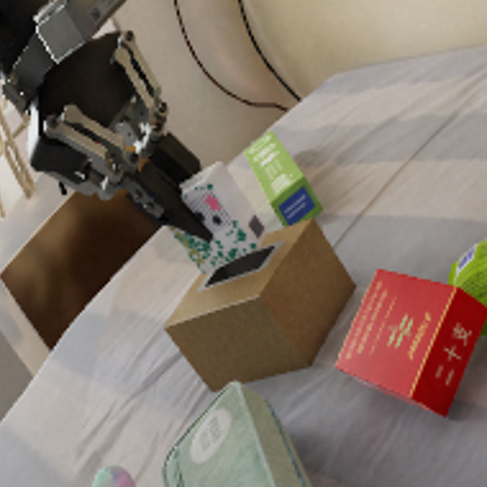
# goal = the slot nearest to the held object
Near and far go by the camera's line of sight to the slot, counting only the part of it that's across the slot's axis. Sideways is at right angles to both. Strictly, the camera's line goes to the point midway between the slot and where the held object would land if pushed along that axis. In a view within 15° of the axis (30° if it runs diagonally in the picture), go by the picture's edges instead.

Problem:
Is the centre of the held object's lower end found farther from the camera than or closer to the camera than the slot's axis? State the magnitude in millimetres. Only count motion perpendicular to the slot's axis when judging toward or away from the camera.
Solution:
Can't tell exactly from this view: somewhere between 21.0 mm closer and 1.0 mm farther. A closer look or another angle would help.
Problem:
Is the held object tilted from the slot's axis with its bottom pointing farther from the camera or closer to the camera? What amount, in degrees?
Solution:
2° farther
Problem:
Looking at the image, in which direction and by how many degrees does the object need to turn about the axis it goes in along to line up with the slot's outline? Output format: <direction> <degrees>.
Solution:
clockwise 5
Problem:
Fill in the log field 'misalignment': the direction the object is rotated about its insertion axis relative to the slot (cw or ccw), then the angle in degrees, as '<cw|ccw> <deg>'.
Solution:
ccw 5
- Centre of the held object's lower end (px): [236, 253]
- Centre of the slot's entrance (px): [238, 266]
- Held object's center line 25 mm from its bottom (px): [211, 219]
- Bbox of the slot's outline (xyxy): [203, 244, 276, 287]
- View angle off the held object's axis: 72°
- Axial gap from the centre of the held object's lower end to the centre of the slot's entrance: 8.1 mm
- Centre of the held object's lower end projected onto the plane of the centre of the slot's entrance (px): [243, 264]
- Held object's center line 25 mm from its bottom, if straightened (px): [213, 217]
